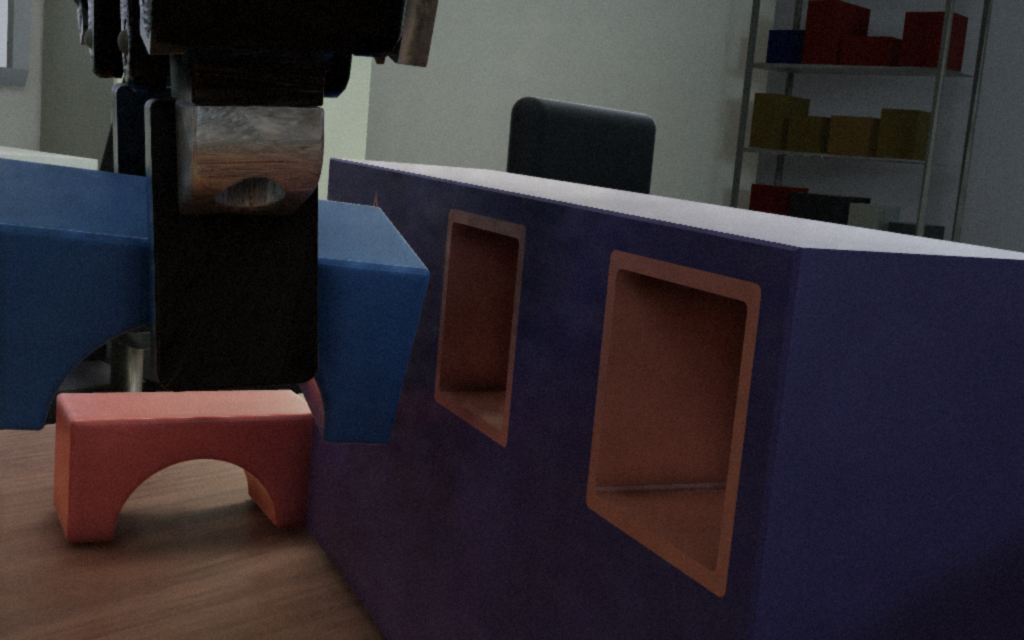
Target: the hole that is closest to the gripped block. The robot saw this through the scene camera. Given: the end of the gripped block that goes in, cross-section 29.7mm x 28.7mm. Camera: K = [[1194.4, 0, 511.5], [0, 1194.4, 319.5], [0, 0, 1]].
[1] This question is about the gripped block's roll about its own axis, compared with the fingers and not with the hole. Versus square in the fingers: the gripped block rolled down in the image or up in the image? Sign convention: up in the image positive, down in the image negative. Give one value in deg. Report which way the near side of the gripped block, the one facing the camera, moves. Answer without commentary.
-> -12
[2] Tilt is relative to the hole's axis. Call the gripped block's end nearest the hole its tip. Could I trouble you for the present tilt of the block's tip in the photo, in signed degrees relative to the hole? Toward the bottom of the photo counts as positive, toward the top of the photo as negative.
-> +4°
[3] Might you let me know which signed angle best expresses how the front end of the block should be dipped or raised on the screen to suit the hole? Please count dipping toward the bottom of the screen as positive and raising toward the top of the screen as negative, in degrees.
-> -4°
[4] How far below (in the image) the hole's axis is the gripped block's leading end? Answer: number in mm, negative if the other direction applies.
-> 0.6
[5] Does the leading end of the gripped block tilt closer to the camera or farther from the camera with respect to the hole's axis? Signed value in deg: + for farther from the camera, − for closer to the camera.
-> 2
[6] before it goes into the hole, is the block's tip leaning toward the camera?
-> no
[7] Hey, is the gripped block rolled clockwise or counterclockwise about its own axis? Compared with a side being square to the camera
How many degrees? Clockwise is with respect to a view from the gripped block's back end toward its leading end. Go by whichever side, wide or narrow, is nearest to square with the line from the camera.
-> 23° clockwise
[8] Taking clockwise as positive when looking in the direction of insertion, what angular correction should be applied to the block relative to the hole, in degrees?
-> -15°
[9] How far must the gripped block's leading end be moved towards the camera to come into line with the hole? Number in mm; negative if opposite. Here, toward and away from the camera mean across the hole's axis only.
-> 0.0
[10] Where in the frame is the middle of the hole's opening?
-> (476, 320)
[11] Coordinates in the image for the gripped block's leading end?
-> (385, 322)
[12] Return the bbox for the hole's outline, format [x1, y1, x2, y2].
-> [438, 220, 519, 432]
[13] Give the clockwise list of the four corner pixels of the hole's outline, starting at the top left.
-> (452, 220), (519, 239), (502, 432), (438, 390)
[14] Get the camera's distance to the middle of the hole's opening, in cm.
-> 19.6 cm
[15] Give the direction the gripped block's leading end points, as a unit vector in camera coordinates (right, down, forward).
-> [0.90, 0.09, 0.42]
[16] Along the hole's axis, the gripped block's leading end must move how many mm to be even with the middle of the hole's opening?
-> 15.5 mm
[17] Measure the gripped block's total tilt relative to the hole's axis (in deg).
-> 4
